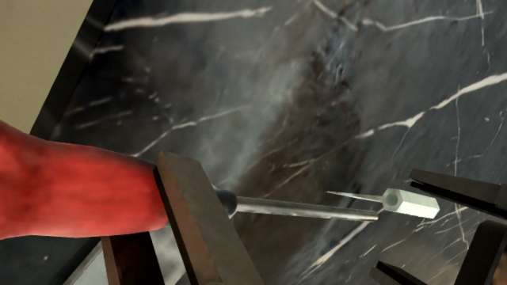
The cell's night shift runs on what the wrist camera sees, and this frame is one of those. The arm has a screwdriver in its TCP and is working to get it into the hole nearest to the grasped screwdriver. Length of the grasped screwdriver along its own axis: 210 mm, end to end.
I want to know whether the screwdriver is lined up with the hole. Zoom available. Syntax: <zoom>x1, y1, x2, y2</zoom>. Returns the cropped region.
<zoom>330, 160, 430, 260</zoom>
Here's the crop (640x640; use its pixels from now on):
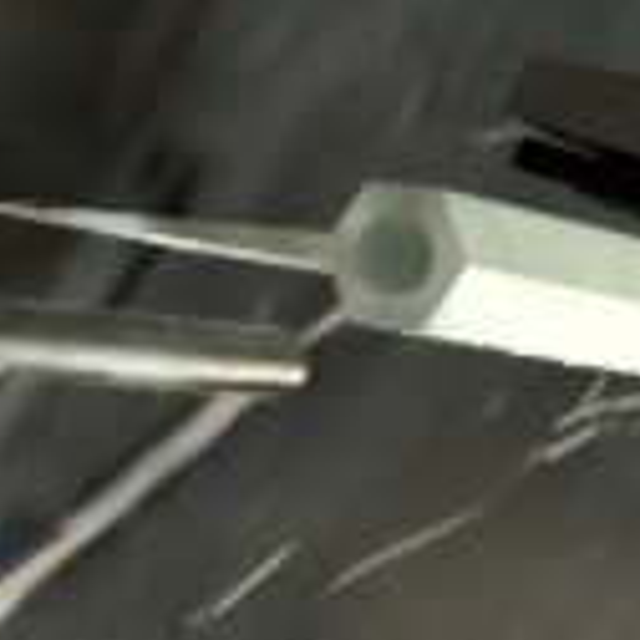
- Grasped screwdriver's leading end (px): [280, 363]
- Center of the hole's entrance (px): [393, 255]
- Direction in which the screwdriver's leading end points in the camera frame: [0.69, 0.16, 0.70]
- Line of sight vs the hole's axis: 31°
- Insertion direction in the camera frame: [0.72, 0.19, 0.67]
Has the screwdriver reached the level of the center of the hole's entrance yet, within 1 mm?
No
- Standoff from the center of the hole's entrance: 11.3 mm
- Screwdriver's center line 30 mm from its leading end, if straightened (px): [47, 325]
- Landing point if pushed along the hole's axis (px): [358, 376]
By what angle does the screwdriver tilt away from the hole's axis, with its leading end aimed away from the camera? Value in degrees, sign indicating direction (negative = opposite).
3
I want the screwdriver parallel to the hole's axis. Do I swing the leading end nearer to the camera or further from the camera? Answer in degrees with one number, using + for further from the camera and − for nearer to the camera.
-3
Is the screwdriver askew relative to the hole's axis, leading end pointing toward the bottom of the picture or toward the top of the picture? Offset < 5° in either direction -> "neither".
neither
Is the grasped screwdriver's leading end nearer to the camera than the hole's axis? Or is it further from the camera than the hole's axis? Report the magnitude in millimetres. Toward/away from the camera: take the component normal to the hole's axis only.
Further, 1.4 mm
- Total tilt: 3°
